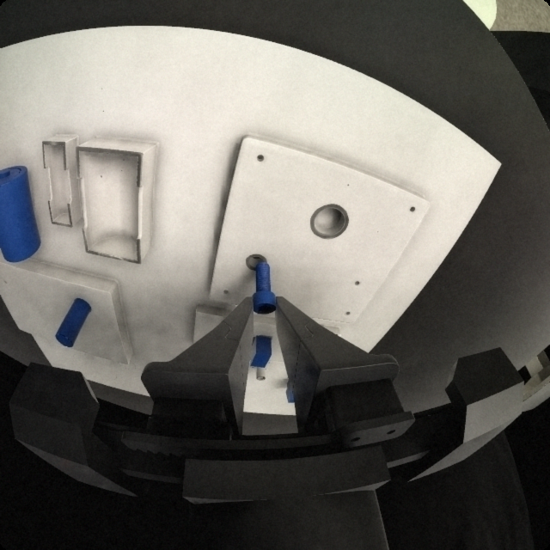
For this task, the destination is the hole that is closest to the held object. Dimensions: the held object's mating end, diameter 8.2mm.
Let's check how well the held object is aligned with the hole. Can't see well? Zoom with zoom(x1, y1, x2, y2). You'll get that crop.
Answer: zoom(220, 220, 320, 320)
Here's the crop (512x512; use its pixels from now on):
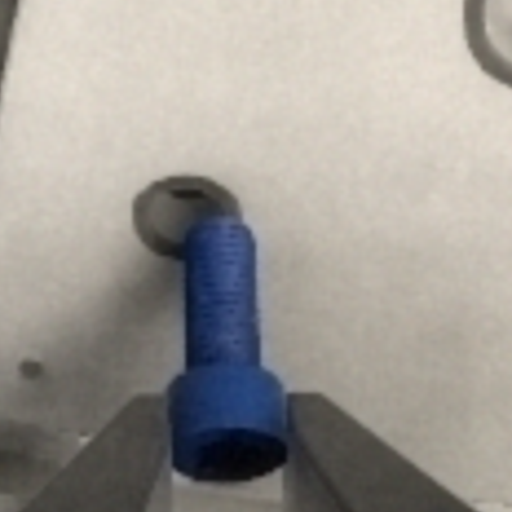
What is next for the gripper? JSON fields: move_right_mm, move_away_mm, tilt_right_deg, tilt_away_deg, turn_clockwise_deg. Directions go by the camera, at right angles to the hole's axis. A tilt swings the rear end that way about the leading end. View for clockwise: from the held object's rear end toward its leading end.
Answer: {"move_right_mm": -3.7, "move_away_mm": 0.0, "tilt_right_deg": -2, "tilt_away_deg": -15, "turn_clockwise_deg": 0}
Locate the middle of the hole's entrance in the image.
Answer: (187, 219)
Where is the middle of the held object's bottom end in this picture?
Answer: (219, 238)
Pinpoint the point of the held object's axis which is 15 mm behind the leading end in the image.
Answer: (223, 349)
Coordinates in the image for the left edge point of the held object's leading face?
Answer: (183, 238)
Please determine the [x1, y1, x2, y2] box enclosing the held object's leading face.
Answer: [183, 216, 255, 259]
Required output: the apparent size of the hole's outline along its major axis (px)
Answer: 76
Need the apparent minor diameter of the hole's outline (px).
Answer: 60
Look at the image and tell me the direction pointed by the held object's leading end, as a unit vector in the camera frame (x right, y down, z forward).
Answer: [-0.06, -0.82, 0.57]
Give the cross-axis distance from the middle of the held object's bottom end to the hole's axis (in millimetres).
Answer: 3.7
